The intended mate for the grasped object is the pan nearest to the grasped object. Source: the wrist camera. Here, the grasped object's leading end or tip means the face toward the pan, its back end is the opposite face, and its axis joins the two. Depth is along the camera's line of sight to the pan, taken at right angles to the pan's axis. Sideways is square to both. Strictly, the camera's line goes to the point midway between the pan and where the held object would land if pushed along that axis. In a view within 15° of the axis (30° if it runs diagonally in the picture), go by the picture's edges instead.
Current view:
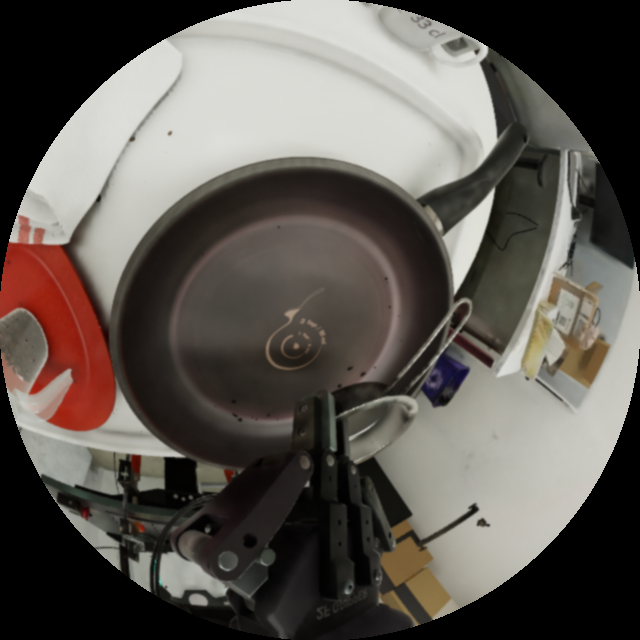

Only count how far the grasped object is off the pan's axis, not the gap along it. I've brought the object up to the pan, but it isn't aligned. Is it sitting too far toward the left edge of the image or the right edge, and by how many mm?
The right edge, 4.6 mm

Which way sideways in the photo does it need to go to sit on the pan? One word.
left

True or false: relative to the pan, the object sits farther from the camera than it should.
True

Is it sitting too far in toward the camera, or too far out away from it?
Too far out away from it

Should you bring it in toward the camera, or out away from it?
In toward the camera

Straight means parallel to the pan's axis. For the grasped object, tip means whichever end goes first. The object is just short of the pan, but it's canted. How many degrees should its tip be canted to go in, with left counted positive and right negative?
+4°

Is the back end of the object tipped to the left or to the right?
left
